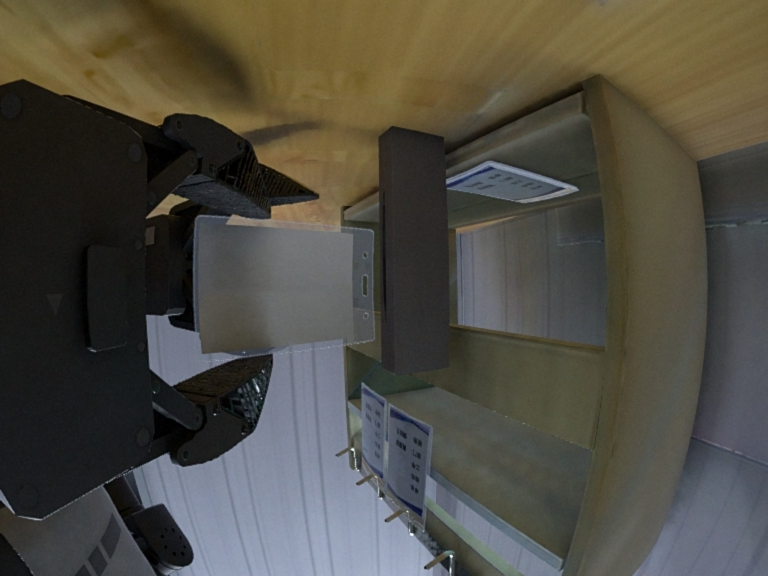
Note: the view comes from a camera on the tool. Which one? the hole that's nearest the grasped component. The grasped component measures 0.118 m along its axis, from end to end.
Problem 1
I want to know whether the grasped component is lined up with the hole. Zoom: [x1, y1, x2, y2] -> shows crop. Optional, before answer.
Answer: [110, 100, 450, 440]
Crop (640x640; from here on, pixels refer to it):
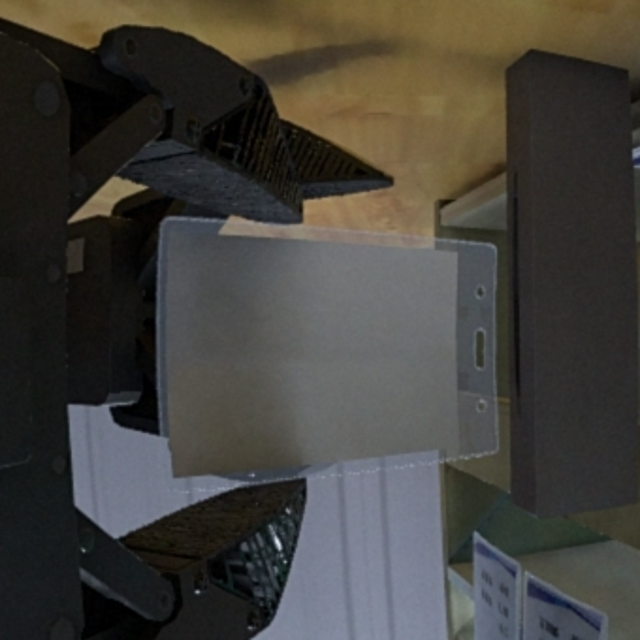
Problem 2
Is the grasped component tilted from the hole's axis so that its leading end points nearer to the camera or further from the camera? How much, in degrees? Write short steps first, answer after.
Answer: If it were straight, the grasped component would be seen about 66° from end-on
It's seen about 50° from end-on
Its rear end leans 66 - 50 = 16° nearer to the camera, so its leading end points further from the camera
Final answer: 16 degrees further
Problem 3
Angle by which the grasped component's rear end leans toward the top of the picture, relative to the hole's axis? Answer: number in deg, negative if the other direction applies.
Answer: +1
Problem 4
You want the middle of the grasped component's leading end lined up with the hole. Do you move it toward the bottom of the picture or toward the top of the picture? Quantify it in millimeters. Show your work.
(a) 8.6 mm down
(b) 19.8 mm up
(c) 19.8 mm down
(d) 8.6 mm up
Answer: Leading end at x=496, y=349, hole at x=515, y=294
Gap along the axis ≈ 8.8 mm
Pushed straight in, it lands at x=518, y=348
Its miss has a component of 54.4 px toward the bottom of the picture
Scale that way ≈ 2.75 px/mm
Offset = 54.4 / 2.75 = 19.8 mm
Final answer: b
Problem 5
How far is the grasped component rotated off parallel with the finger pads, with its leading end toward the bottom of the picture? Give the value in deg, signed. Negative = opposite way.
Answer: 0
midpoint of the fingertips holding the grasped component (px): x=302, y=349
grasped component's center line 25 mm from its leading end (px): x=438, y=350
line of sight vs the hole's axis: 64 degrees
